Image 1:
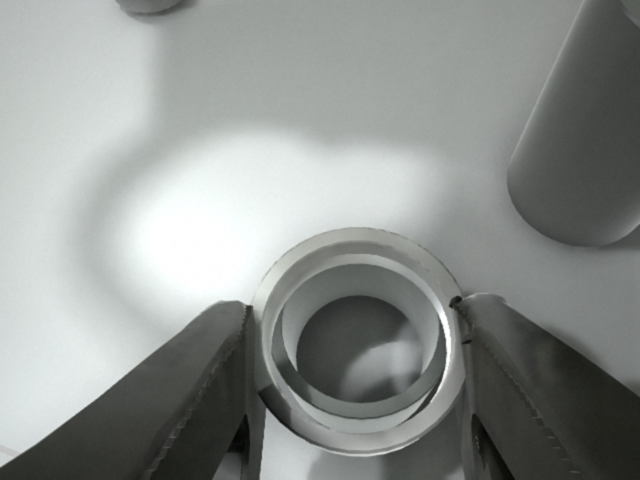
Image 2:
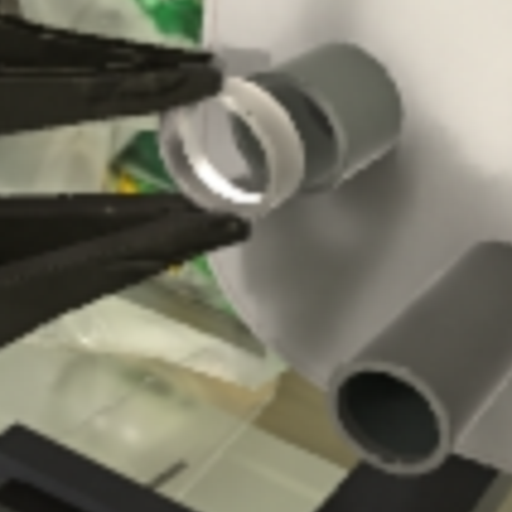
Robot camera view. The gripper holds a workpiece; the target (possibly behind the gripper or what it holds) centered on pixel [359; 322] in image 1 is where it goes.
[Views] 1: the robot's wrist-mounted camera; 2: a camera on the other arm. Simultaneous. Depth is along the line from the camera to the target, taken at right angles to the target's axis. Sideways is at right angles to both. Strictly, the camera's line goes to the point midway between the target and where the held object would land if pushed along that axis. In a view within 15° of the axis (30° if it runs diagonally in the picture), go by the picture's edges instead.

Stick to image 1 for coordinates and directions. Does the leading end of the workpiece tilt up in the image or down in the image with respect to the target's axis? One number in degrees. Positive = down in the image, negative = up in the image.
-1

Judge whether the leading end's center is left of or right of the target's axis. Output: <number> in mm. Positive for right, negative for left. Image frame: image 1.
-0.3

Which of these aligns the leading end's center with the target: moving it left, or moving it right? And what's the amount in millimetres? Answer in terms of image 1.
right, 0.3 mm

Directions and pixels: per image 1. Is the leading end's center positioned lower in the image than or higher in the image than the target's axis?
lower

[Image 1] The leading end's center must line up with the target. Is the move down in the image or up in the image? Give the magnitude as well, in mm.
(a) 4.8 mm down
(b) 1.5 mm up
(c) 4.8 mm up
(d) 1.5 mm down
c

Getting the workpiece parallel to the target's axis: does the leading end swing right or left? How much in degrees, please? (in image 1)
left, 1°

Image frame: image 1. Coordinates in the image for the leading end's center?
(358, 346)

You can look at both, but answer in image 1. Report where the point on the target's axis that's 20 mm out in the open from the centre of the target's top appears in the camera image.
(360, 272)

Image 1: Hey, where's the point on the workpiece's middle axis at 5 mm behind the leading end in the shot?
(357, 337)

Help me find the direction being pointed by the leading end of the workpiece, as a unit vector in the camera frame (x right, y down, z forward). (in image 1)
[0.07, 0.37, 0.92]

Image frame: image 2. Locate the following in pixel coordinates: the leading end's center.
(244, 142)

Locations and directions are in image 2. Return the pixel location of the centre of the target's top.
(286, 135)

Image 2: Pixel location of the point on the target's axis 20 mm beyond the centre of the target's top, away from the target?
(219, 173)

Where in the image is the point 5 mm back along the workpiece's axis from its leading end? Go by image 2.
(227, 151)

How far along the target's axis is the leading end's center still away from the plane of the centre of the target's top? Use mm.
6.2 mm

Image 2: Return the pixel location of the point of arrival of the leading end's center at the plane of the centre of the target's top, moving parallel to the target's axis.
(265, 131)

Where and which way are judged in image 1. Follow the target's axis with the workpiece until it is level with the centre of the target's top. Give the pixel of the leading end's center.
(358, 356)

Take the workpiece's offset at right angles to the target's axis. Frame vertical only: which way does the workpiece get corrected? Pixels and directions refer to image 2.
Toward the bottom

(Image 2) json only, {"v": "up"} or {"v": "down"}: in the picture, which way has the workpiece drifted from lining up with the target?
{"v": "up"}
